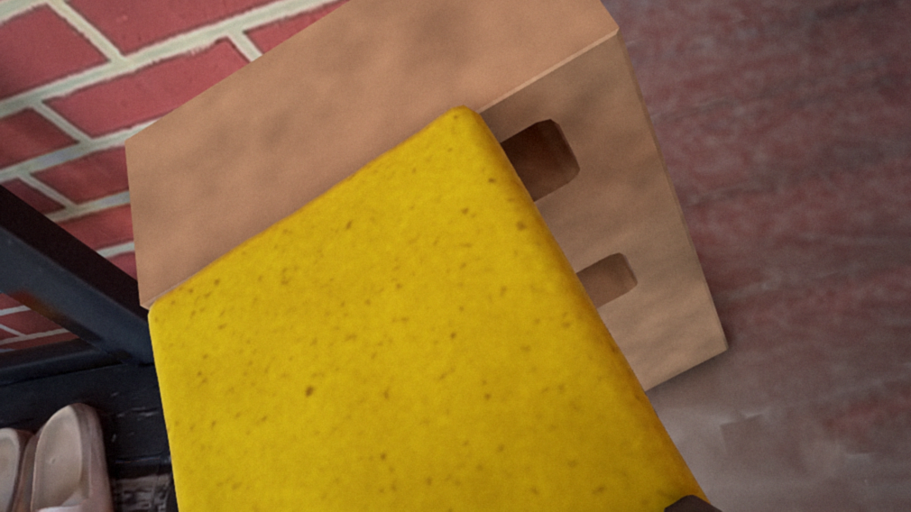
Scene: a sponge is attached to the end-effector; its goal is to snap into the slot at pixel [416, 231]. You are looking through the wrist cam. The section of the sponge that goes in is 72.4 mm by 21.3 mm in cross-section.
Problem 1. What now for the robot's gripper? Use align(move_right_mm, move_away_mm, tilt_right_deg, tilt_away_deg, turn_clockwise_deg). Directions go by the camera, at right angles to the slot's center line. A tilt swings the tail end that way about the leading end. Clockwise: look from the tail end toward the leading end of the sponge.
align(16.9, 16.6, -3, 0, 1)
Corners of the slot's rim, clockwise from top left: [241, 289], [553, 112], [584, 174], [302, 330]
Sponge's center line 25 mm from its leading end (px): [363, 329]
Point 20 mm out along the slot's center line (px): [444, 305]
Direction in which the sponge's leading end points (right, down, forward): [-0.36, -0.73, 0.58]
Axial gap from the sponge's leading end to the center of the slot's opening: 0.49 cm
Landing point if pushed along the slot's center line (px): [320, 207]
